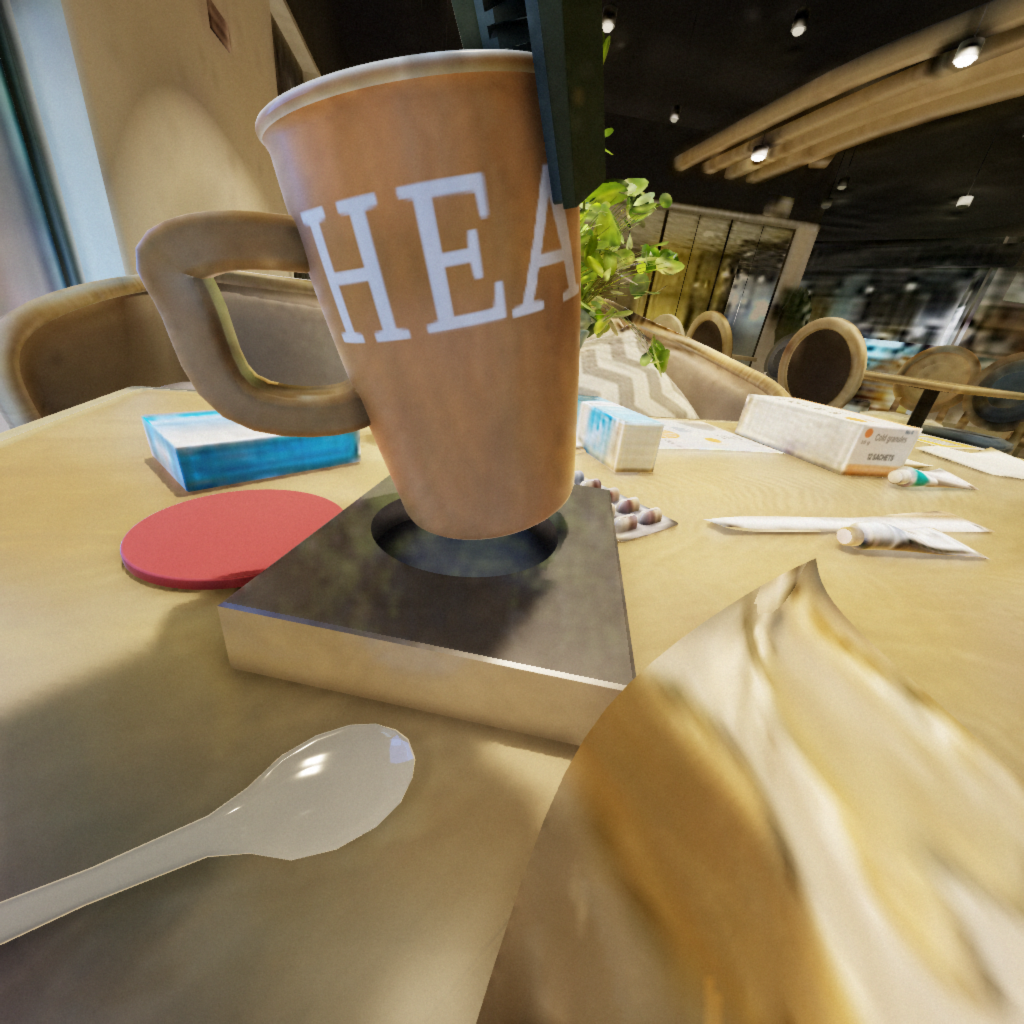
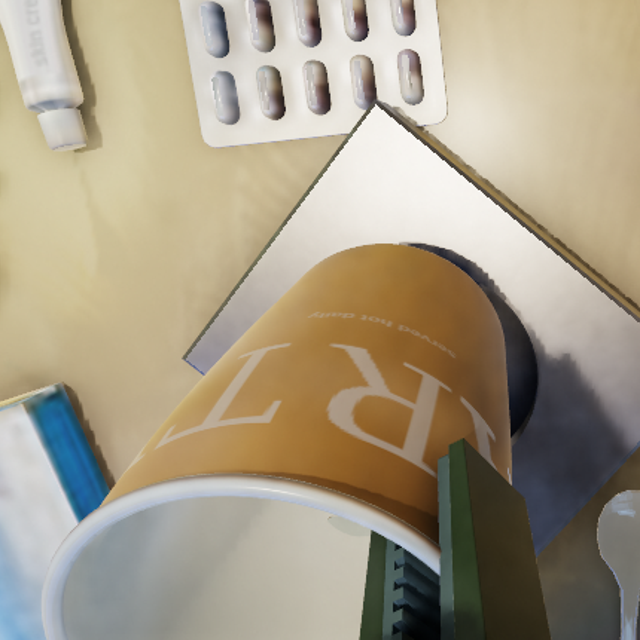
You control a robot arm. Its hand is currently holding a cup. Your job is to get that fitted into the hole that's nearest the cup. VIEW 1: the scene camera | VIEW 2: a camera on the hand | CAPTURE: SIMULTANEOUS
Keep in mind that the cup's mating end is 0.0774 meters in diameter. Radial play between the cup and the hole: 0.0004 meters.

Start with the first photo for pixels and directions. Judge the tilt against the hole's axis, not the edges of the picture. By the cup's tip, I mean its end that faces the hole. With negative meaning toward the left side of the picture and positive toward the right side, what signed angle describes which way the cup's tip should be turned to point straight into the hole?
-14°
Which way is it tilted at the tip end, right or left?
right
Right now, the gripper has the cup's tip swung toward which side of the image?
Right
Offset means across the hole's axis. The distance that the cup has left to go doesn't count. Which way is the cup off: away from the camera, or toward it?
away
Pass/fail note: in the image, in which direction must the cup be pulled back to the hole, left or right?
Left
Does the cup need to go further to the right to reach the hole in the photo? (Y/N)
N
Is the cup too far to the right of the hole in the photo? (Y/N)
Y
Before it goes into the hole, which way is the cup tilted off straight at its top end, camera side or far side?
Camera side
